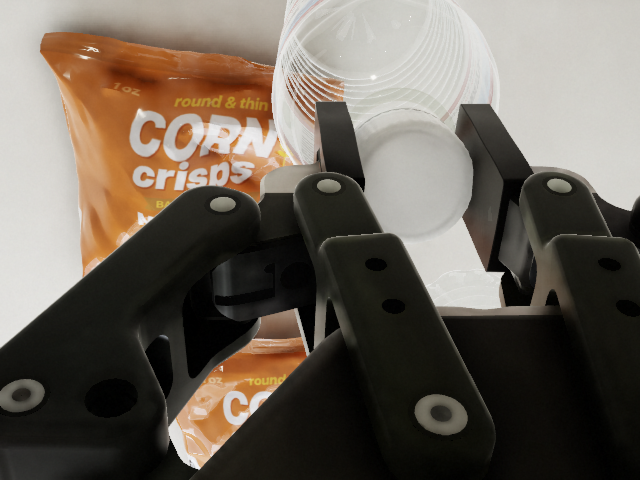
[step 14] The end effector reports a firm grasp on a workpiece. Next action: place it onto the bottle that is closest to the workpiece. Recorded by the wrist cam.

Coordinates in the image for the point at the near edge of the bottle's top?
(382, 91)
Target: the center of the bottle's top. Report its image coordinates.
(397, 148)
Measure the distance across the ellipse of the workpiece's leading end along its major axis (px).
123 px
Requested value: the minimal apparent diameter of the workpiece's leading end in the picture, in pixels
117 px
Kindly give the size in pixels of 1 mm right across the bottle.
4.1
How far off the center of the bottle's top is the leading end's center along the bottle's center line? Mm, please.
11.7 mm
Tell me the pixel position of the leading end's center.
(400, 167)
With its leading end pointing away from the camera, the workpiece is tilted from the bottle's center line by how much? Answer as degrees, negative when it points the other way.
7
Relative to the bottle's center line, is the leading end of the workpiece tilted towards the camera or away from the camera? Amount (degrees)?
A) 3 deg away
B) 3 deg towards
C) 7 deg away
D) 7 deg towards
C
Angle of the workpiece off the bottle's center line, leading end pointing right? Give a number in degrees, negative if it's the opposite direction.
-5
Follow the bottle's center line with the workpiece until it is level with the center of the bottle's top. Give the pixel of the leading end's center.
(395, 148)
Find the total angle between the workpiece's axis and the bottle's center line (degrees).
9 deg
